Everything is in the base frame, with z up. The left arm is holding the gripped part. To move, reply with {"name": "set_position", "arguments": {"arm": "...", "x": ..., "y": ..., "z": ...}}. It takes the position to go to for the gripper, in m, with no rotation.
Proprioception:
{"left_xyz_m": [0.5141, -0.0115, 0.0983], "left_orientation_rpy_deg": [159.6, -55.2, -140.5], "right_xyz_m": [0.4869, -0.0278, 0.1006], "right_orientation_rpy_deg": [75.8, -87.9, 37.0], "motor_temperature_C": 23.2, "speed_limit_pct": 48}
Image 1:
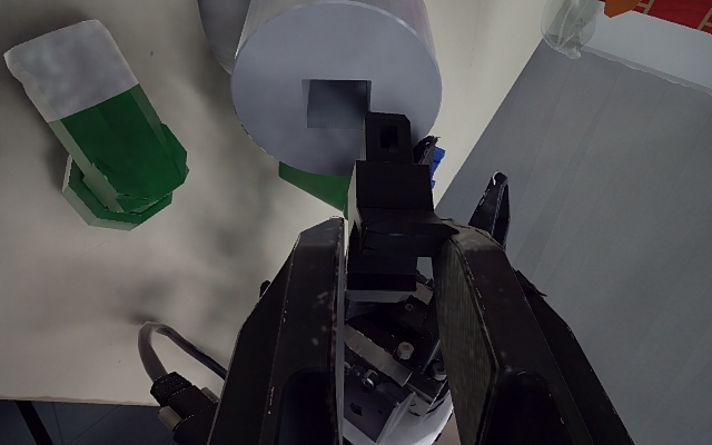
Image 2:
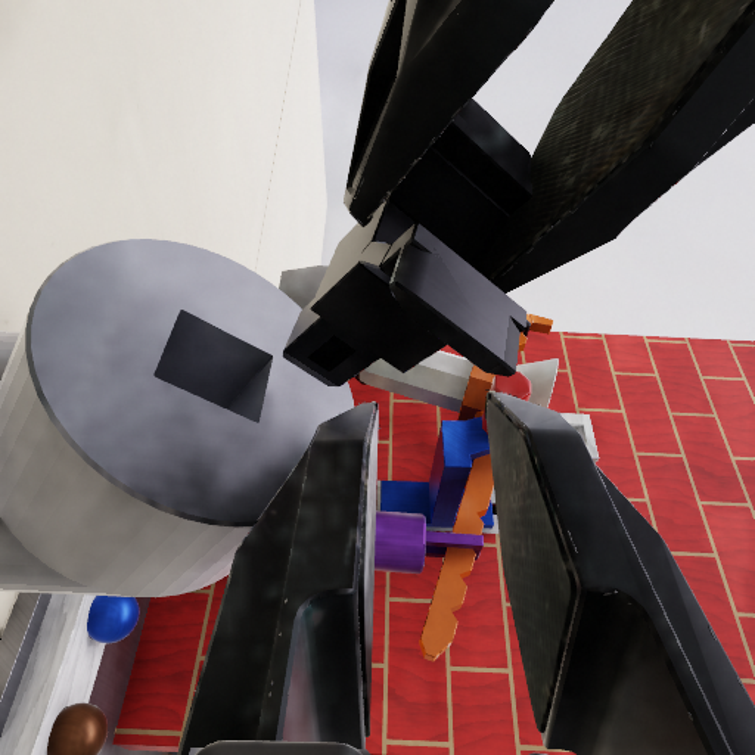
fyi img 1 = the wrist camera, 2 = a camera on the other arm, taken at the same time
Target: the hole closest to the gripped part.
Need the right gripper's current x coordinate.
0.4869 m
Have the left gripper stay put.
{"name": "set_position", "arguments": {"arm": "left", "x": 0.5141, "y": -0.0115, "z": 0.0983}}
